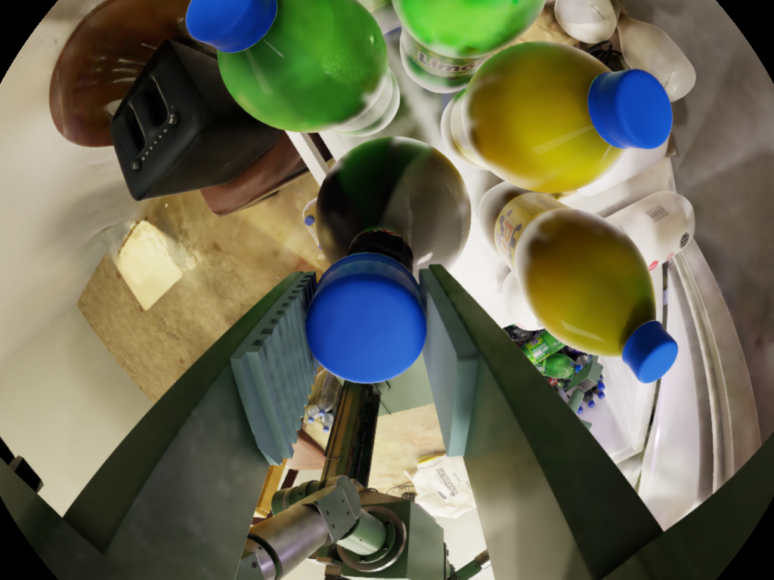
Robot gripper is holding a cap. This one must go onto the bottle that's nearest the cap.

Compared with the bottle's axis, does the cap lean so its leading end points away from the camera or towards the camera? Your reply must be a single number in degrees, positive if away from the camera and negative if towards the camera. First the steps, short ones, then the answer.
If it were straight, the cap would be seen about 32° from end-on
It's seen about 22° from end-on
Its tail end leans 32 - 22 = 10° towards the camera, so its leading end points away from the camera
Answer: 10
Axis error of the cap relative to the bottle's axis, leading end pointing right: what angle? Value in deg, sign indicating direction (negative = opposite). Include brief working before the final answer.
Leading end at (367, 306)
10 mm back along its center line: (366, 320)
If it were straight, that would be at (362, 325)
The difference has a component of 2.6 px right
At about 3.87 px/mm, that's 2.6 / 3.87 = 0.7 mm
Its tail end leans asin(0.7 / 10) = 4° that way, so its leading end points left
Answer: -4
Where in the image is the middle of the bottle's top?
(375, 277)
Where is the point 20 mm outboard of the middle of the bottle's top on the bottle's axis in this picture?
(367, 307)
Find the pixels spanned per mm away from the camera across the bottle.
2.6
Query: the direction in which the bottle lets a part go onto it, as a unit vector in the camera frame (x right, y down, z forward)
[0.09, -0.46, 0.88]
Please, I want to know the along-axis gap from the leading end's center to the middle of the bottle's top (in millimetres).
19.1
